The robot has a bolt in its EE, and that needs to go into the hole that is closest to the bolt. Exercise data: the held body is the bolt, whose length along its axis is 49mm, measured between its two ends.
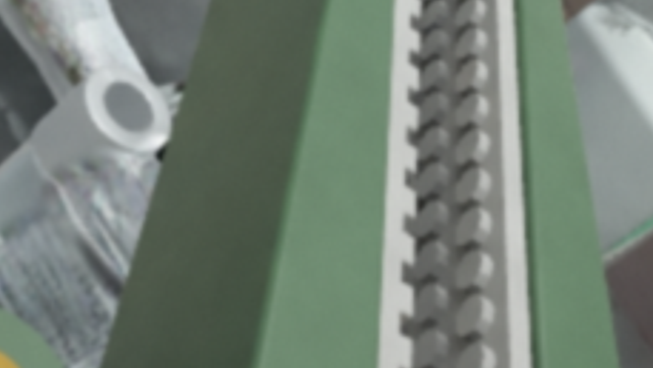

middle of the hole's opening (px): (129, 106)
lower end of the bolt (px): (173, 165)
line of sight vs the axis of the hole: 49.2°
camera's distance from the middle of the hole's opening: 17.7 cm
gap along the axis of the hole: 1.5 mm
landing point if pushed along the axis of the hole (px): (165, 172)
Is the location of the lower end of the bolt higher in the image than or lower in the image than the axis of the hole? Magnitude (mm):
8.2 mm lower
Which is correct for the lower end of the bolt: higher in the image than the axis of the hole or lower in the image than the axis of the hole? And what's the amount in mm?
8.2 mm lower
